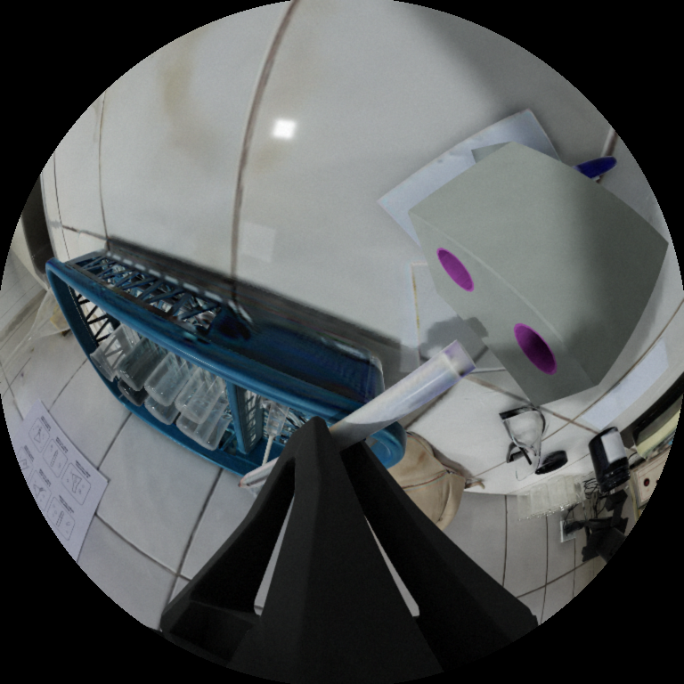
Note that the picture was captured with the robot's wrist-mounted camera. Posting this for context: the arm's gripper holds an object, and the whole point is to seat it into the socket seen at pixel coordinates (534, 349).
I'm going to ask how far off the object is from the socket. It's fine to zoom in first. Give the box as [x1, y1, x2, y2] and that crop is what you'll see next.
[380, 200, 650, 470]
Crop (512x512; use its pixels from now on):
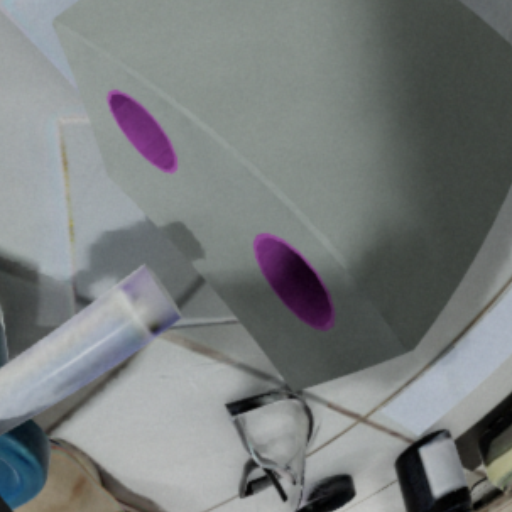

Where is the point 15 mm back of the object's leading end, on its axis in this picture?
[66, 360]

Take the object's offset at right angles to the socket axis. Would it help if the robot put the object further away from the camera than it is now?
No

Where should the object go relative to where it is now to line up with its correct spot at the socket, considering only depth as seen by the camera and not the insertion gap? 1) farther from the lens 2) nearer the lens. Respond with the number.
2

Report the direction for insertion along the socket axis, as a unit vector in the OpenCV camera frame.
[0.76, -0.62, -0.21]

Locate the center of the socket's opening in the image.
[293, 282]

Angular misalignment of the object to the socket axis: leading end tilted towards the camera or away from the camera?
Towards

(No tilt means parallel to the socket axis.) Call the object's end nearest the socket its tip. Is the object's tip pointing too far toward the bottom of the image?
Yes

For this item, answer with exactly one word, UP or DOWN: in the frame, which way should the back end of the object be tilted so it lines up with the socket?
DOWN

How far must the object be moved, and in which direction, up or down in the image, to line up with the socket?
9.6 mm down

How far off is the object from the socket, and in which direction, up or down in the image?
9.6 mm up

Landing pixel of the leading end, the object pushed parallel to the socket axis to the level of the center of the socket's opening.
[234, 227]

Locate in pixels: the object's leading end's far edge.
[167, 291]

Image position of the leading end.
[163, 290]
